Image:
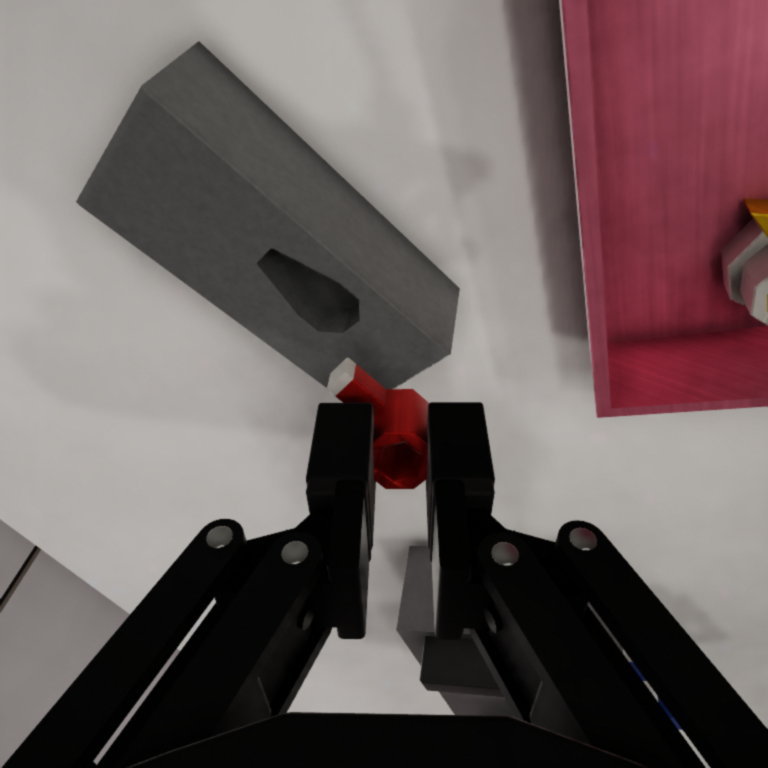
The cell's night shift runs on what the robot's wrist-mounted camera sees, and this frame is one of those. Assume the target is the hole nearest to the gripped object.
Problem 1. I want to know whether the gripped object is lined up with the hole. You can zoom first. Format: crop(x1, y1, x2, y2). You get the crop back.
crop(200, 180, 620, 600)
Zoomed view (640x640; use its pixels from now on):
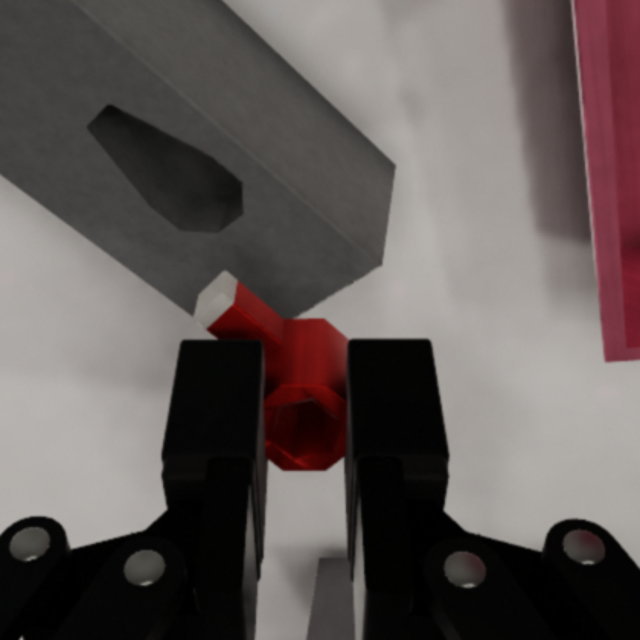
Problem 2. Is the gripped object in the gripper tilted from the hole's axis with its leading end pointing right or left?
Left
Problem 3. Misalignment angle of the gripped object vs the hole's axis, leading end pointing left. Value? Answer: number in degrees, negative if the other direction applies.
3
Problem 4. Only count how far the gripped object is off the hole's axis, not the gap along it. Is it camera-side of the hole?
No.
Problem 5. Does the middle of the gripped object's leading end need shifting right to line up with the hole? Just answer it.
No
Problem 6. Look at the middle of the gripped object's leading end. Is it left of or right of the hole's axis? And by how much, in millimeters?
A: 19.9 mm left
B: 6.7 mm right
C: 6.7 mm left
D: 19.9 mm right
D
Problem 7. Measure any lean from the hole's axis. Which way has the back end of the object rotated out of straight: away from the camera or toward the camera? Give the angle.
Toward the camera, 18°
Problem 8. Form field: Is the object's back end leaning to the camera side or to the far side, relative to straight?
The back end leans 18° to the camera side.
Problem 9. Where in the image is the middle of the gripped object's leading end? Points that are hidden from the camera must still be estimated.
[276, 336]
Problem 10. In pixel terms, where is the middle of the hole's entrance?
[166, 171]
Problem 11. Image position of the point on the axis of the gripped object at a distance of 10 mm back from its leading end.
[273, 382]
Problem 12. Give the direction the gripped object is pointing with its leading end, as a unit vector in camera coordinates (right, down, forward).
[0.03, -0.49, 0.87]
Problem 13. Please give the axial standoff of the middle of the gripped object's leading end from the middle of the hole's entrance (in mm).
19.2
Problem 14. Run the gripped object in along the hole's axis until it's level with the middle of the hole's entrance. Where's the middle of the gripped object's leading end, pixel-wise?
[301, 234]
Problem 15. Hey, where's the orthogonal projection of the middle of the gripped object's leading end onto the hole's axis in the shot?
[124, 269]
